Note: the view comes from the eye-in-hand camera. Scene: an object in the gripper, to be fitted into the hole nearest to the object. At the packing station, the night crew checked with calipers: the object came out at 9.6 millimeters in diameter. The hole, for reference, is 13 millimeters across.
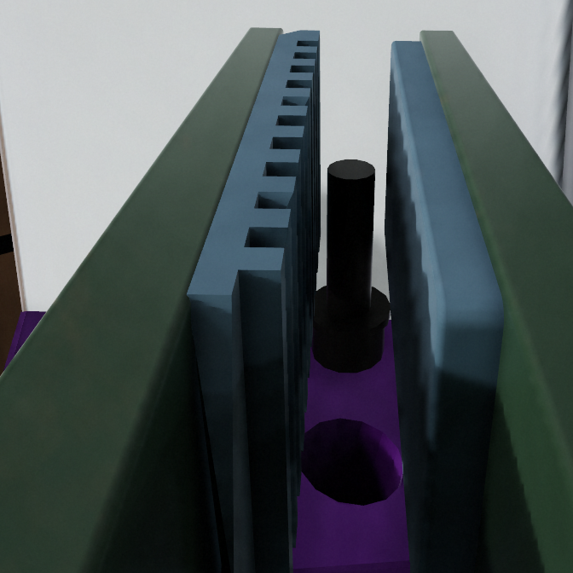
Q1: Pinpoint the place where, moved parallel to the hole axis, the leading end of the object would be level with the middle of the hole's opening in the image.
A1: [326, 437]
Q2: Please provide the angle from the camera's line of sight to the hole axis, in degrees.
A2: 45
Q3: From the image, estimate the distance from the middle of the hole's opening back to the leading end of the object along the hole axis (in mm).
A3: 13.8
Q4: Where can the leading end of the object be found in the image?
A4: [347, 348]
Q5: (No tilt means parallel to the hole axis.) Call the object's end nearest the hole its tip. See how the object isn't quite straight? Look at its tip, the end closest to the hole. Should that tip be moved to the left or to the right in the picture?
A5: Left
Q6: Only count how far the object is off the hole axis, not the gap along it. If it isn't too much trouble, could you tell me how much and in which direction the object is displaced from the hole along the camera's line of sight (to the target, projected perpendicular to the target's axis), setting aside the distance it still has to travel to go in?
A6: 2.2 mm away from the camera
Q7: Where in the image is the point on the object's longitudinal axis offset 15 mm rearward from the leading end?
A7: [349, 236]
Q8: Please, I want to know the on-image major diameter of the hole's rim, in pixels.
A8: 108
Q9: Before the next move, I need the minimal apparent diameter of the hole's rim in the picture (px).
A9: 82
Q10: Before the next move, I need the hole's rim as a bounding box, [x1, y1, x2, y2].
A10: [297, 418, 404, 505]
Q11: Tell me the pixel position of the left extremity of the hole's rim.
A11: [299, 443]
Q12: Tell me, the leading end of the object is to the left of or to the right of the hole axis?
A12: left
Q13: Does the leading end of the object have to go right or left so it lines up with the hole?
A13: right
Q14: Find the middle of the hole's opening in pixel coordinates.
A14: [351, 459]
